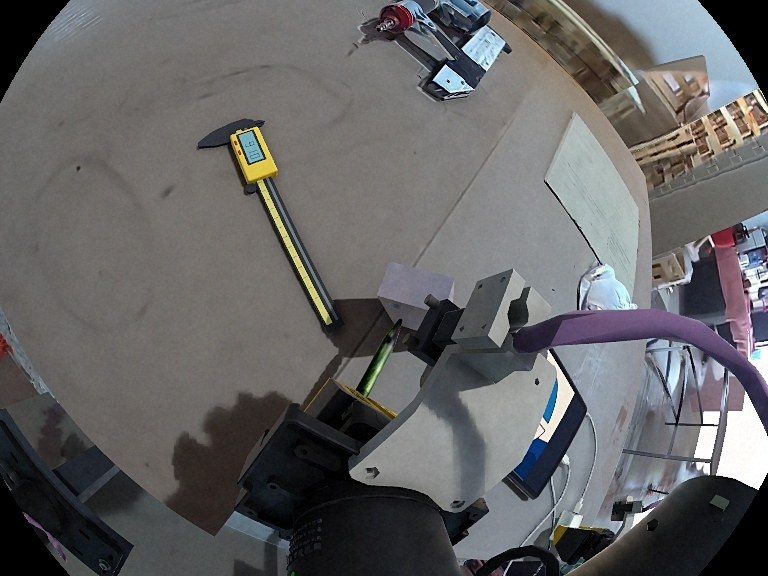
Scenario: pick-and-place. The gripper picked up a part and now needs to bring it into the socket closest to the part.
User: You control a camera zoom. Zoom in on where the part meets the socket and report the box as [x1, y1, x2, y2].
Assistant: [370, 280, 470, 380]
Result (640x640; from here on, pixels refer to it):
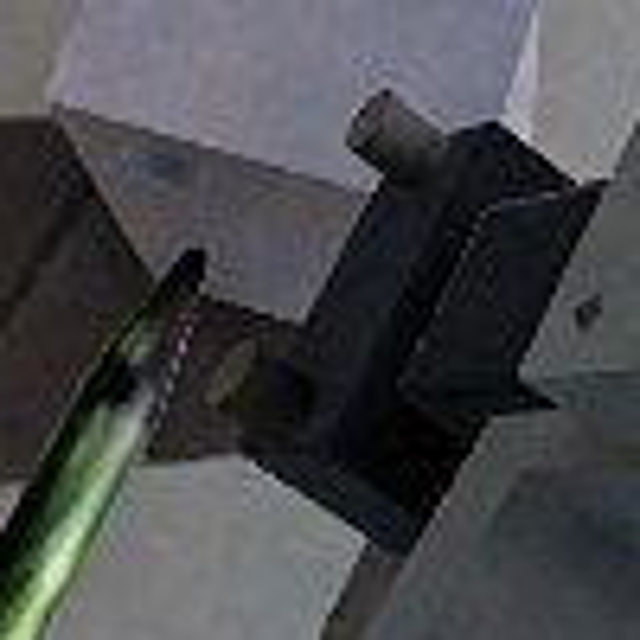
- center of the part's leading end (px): (201,246)
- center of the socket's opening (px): (163,166)
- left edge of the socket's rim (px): (118,150)
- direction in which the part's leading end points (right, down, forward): [0.45, -0.78, 0.44]
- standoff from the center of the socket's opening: 6.4 mm
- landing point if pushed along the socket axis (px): (219,195)

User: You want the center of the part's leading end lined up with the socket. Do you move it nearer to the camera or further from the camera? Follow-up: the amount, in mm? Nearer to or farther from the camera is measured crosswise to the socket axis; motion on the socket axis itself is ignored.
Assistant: Unclear from this view: somewhere between 13.0 mm nearer and 1.0 mm nearer. A closer look or another angle would help.

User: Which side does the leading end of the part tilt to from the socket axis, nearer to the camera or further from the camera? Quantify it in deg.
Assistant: further, 9°

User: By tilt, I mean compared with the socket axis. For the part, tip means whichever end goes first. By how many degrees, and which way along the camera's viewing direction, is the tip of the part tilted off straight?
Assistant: 9° away from the camera

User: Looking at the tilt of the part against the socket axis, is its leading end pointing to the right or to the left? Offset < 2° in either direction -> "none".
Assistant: right

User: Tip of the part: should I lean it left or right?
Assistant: Left.
